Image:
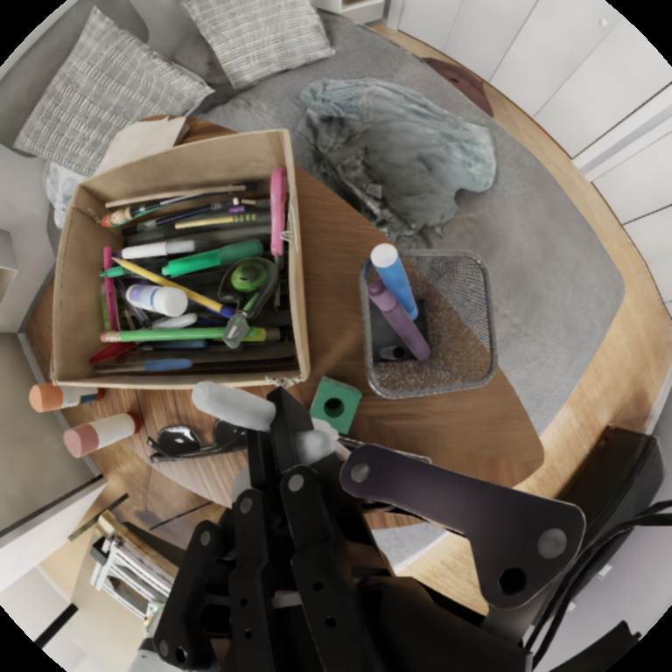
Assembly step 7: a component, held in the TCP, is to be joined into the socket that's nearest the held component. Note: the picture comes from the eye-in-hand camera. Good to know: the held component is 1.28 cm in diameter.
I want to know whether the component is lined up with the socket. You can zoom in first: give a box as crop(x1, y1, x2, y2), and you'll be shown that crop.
crop(280, 370, 380, 470)
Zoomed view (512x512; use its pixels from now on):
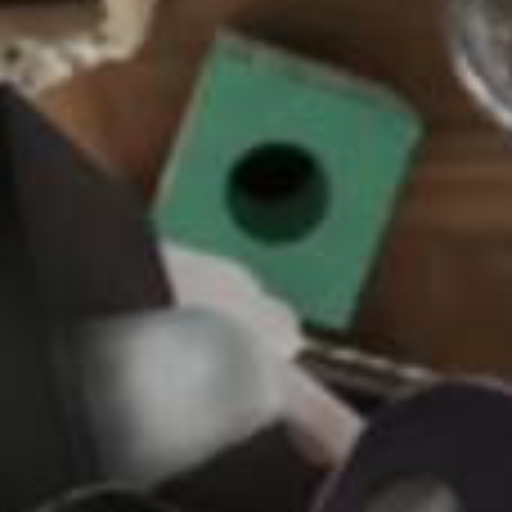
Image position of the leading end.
[296, 343]
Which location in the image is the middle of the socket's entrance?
[277, 193]
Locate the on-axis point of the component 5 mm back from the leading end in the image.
[280, 339]
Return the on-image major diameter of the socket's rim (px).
106
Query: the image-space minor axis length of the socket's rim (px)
102
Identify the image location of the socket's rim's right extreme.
[330, 193]
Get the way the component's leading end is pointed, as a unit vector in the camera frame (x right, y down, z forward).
[0.35, 0.40, 0.85]
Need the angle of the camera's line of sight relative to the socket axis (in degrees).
10
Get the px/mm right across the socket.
6.2
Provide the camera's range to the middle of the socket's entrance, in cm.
24.7 cm
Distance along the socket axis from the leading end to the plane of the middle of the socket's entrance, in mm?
Unclear when looking along the axis: probably 68 to 93 mm. A side view would settle it.
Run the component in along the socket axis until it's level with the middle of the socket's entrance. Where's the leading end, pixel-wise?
[274, 222]
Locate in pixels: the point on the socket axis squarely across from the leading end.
[300, 303]
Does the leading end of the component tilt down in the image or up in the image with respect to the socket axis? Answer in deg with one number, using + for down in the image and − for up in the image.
+20
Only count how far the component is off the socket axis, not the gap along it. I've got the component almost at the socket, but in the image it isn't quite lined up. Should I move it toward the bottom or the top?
top
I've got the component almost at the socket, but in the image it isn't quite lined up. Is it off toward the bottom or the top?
bottom
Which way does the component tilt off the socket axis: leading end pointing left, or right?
right
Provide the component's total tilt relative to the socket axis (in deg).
31
